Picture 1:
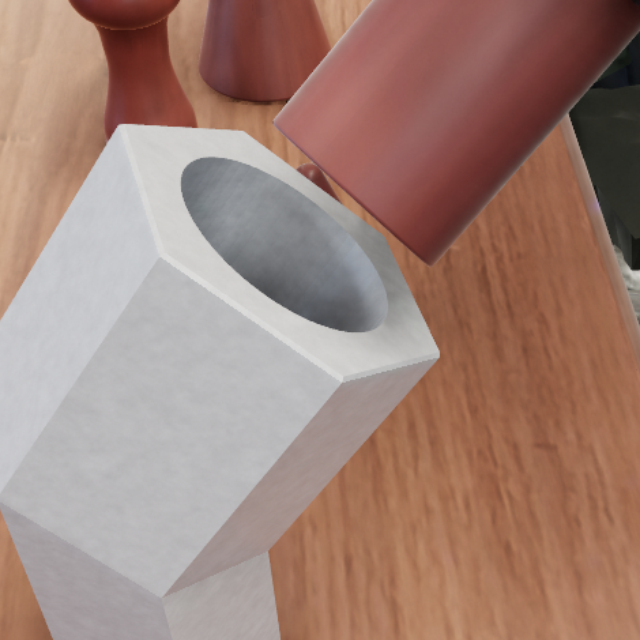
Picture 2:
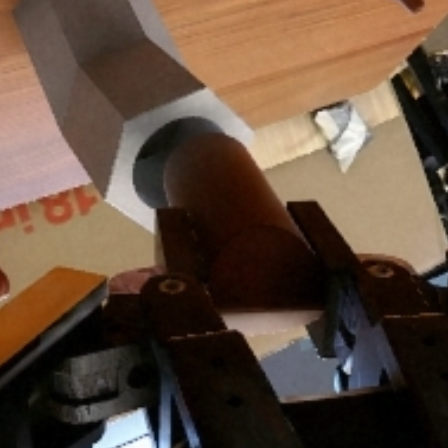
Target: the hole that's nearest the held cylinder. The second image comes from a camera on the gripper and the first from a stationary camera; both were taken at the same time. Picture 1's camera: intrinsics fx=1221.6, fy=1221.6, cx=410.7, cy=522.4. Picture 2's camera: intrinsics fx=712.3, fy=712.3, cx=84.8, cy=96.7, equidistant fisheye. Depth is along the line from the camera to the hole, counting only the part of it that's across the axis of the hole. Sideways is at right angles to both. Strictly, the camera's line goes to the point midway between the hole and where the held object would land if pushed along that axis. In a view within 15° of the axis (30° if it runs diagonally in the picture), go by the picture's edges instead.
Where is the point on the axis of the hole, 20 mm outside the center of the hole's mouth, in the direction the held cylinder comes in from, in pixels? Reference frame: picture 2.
(212, 199)

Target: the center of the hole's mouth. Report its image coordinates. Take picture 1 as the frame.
(288, 243)

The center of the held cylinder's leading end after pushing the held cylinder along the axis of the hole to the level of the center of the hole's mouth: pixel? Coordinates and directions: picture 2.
(192, 158)

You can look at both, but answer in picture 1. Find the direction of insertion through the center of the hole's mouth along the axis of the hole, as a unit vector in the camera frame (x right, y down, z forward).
[-0.60, 0.62, 0.51]

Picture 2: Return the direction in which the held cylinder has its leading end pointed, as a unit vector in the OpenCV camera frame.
[0.01, -0.25, 0.97]

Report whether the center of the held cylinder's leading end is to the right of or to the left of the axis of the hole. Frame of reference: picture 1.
right

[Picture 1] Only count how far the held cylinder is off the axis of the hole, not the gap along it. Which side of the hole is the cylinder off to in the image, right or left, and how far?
Right, 3.0 mm

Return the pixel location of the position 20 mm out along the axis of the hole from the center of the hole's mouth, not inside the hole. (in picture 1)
(376, 125)

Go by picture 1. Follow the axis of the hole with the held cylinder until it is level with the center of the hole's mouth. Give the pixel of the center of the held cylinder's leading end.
(302, 262)

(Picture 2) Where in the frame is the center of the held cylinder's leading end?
(209, 176)

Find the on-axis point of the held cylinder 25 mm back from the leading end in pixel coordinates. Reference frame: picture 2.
(224, 210)

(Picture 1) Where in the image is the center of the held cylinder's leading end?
(352, 197)

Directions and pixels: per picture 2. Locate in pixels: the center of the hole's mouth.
(182, 165)

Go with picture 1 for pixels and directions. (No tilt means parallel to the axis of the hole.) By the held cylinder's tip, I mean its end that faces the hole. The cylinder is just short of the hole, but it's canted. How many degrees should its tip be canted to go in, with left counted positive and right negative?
-3°

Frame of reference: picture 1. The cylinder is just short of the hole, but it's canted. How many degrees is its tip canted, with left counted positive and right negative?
+3°

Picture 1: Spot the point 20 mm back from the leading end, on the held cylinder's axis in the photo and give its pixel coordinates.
(457, 73)

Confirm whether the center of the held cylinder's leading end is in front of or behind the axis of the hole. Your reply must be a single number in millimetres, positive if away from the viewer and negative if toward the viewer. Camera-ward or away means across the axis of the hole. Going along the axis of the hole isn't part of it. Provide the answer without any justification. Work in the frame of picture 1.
-2.2

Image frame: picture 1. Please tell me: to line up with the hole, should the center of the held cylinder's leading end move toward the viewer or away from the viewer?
away

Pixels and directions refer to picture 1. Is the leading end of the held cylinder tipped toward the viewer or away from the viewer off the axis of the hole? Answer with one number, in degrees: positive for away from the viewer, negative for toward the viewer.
-21

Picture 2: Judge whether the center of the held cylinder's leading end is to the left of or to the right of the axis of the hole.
right

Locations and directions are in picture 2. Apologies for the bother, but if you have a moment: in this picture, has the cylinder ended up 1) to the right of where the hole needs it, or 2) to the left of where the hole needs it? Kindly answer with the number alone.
1
